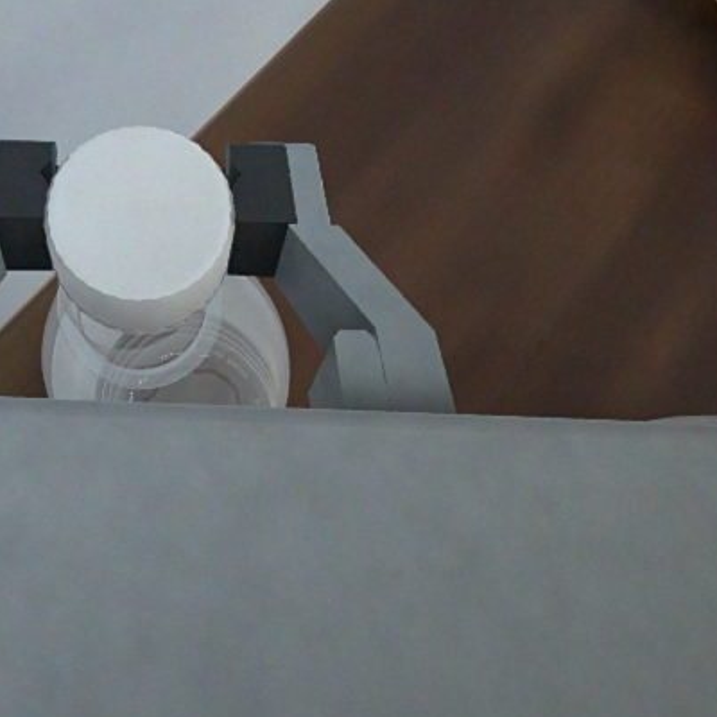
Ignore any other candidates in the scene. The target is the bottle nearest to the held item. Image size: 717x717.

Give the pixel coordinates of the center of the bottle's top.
x=138, y=296

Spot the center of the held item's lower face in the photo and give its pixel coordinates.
x=140, y=245

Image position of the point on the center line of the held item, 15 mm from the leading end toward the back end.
x=138, y=214

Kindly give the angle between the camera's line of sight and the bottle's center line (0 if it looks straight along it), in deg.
17°

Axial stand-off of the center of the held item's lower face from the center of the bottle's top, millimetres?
18.3 mm

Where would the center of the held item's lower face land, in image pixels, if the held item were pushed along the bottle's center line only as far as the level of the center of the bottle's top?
x=151, y=276

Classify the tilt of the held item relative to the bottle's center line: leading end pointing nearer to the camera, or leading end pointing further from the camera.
further

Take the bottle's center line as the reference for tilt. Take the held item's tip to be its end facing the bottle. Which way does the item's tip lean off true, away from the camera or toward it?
Away

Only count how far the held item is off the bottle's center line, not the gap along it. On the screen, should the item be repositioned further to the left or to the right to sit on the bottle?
It should be repositioned further to the left.

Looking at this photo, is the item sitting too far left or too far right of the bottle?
It's sitting too far right.

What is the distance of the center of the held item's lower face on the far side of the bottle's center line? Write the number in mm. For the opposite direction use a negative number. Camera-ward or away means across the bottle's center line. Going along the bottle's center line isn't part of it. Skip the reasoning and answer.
+2.7

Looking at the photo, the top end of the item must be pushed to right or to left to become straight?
left

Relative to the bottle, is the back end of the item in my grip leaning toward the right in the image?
Yes
